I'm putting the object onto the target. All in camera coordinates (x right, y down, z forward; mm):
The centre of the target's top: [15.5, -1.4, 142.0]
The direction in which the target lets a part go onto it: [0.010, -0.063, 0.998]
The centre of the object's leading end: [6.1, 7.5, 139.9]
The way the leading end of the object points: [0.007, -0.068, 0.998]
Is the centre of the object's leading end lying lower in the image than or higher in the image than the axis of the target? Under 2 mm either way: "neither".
lower

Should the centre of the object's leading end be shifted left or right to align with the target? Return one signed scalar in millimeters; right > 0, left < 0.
9.4

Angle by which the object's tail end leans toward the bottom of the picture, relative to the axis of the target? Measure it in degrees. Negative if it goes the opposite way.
0

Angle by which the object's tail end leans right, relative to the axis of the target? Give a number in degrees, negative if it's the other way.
0
